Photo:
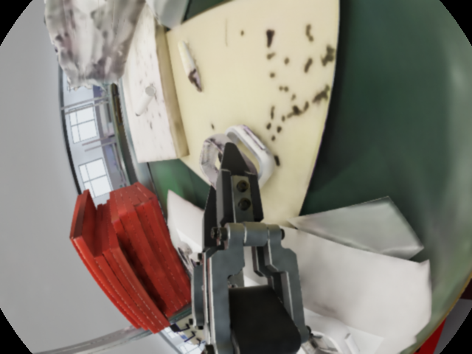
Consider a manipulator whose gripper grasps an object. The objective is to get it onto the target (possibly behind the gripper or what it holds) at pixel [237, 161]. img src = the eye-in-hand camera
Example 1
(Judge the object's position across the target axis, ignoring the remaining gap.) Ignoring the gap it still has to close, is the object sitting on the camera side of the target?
No

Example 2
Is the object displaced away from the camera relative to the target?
Yes

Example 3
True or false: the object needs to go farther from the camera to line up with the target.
False

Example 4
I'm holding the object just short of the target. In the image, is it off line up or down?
down

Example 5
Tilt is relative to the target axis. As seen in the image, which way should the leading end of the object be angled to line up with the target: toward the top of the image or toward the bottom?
bottom

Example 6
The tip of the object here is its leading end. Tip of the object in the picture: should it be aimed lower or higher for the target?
lower

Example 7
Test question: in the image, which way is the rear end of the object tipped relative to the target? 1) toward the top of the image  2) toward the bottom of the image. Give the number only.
2
